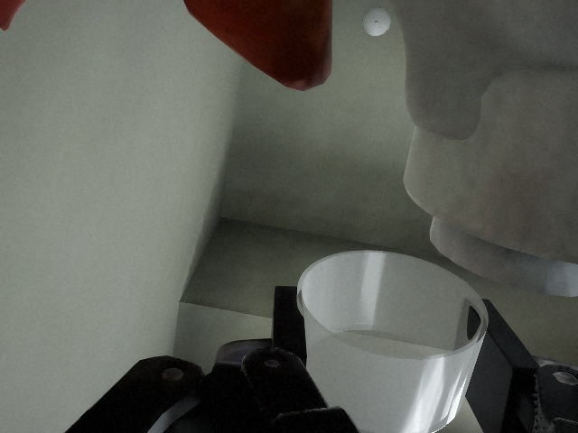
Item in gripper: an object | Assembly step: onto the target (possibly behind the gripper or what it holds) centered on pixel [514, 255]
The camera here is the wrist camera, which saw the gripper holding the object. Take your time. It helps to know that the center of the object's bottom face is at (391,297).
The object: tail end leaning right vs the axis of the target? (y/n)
yes
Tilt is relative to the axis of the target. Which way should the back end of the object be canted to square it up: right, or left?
It should be canted left.
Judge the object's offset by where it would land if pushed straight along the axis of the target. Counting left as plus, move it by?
-24.6 mm
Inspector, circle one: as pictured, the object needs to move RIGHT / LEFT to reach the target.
Right
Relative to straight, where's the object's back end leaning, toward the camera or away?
It's leaning away from the camera.
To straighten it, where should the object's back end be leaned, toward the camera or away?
It should be leaned toward the camera.
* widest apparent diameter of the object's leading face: 194 px
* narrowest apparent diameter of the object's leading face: 104 px
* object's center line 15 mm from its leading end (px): (382,346)
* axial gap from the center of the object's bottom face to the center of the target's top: 15.8 mm
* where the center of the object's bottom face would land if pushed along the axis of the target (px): (406,237)
